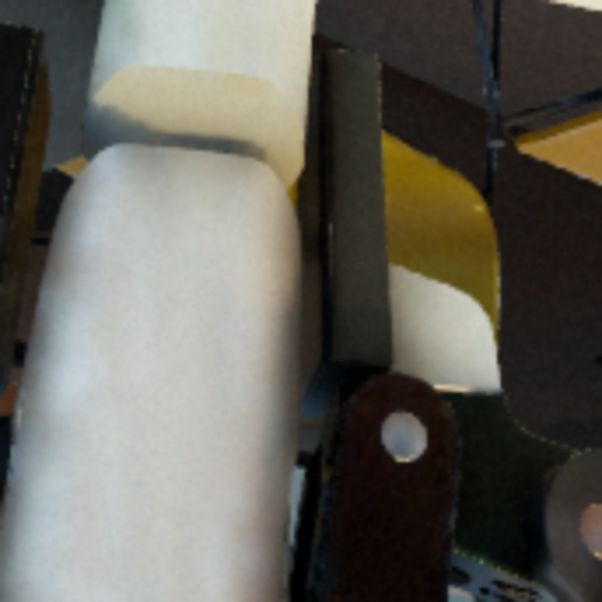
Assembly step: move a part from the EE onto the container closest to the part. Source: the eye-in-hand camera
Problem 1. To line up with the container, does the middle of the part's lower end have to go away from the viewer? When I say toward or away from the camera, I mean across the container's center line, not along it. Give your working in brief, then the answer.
Leading end at (176, 251), container at (192, 155)
Gap along the axis ≈ 5.4 mm
Pushed straight on, it lands at (182, 207)
Its miss has a component of 52.5 px away from the viewer
Scale that way ≈ 3.33 px/mm
Offset = 52.5 / 3.33 = 15.8 mm
=> no

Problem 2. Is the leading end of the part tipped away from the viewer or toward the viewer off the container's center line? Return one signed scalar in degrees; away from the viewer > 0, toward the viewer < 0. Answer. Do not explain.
8

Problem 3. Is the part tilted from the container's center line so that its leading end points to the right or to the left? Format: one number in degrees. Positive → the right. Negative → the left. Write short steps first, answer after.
Leading end at (176, 251)
30 mm back along its center line: (144, 535)
If it were straight, that would be at (143, 544)
The difference has a component of 0.0 px to the left
At about 9.98 px/mm, that's 0.0 / 9.98 = 0.0 mm
Its back end leans asin(0.0 / 30) = 0° that way
=> 0

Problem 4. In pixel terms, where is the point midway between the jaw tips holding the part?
(177, 71)

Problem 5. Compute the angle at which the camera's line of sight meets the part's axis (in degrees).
63

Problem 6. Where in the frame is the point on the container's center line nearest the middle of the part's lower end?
(187, 203)
